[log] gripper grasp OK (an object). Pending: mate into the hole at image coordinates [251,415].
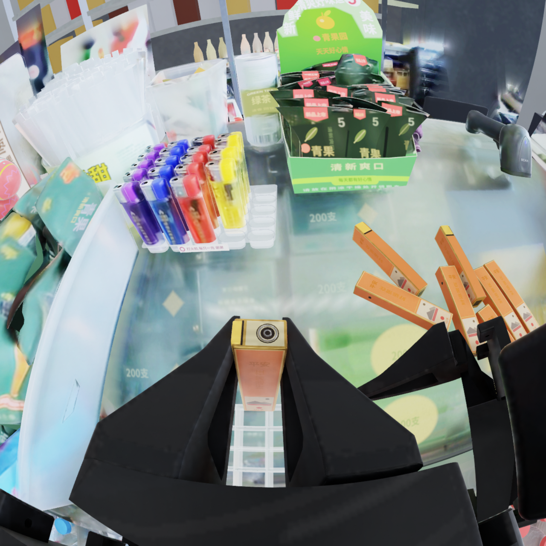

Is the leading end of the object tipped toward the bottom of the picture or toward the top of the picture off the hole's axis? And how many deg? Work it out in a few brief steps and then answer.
Leading end at (259, 402)
50 mm back along its center line: (259, 369)
If it were straight, that would be at (244, 380)
The difference has a component of 11.2 px toward the top of the picture
At about 2.29 px/mm, that's 11.2 / 2.29 = 4.9 mm
Its tail end leans asin(4.9 / 50) = 6° that way, so its leading end points toward the bottom of the picture
So: Down, 6°

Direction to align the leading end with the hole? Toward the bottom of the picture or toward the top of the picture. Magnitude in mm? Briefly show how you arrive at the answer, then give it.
Leading end at (259, 402), hole at (251, 415)
Gap along the axis ≈ 11.7 mm
Pushed straight in, it lands at (261, 405)
Its miss has a component of 10.7 px toward the top of the picture
Scale that way ≈ 1.57 px/mm
Offset = 10.7 / 1.57 = 6.8 mm
So: Down, 6.8 mm

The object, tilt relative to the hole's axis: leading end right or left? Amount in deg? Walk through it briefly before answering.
Leading end at (259, 402)
50 mm back along its center line: (259, 369)
If it were straight, that would be at (244, 380)
The difference has a component of 15.0 px right
At about 2.4 px/mm, that's 15.0 / 2.4 = 6.2 mm
Its tail end leans asin(6.2 / 50) = 7° that way, so its leading end points left
So: Left, 7°

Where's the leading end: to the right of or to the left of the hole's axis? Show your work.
Leading end at (259, 402), hole at (251, 415)
Gap along the axis ≈ 11.7 mm
Pushed straight in, it lands at (261, 405)
Its miss has a component of 10.4 px right
Scale that way ≈ 1.63 px/mm
Offset = 10.4 / 1.63 = 6.4 mm
So: Right

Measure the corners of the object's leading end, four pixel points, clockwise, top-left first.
(244, 392), (274, 393), (274, 411), (243, 410)

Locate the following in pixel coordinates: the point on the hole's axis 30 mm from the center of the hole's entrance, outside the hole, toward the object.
(242, 408)

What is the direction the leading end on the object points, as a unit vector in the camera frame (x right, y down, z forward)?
[-0.04, 0.67, 0.74]

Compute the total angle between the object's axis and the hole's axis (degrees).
9°
